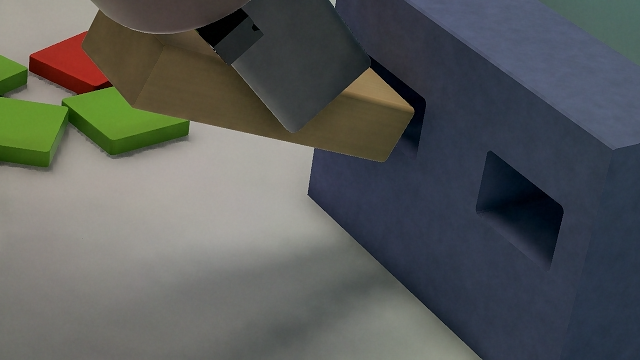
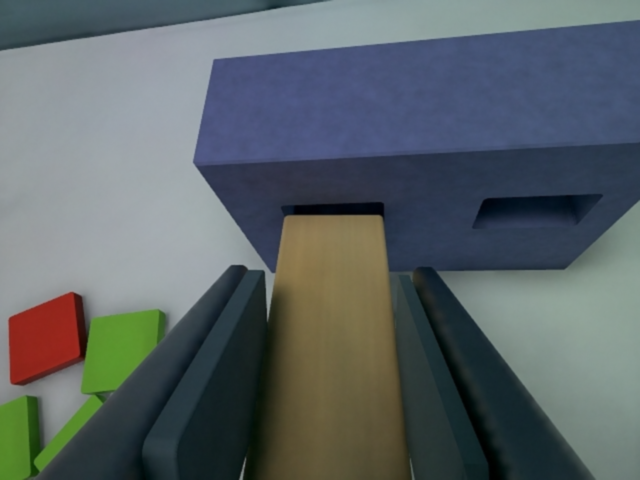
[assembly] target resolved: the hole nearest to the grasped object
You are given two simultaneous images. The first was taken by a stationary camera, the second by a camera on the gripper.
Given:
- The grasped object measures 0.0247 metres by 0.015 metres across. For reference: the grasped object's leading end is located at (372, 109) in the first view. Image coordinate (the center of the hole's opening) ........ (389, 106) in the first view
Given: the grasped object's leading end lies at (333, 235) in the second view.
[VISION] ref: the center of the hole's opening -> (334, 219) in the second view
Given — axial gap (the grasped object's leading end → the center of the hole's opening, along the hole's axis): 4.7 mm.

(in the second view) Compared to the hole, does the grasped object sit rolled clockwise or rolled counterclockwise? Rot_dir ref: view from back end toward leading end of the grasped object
clockwise
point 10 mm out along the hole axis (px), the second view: (333, 253)
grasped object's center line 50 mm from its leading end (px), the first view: (213, 69)
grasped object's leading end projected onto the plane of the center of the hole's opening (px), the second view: (334, 219)
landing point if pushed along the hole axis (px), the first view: (388, 106)
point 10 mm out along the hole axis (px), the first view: (354, 112)
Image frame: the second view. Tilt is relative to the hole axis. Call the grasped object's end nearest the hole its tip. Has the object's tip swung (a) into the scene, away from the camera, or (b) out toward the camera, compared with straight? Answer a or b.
a
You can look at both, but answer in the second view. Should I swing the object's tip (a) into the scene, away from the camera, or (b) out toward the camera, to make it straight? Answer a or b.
b
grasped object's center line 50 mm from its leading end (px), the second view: (329, 429)
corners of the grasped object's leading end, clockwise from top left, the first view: (359, 55), (418, 111), (385, 165), (329, 108)
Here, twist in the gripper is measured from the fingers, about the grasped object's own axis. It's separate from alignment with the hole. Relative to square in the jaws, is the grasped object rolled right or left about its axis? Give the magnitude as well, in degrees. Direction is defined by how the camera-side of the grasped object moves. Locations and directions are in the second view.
0 degrees
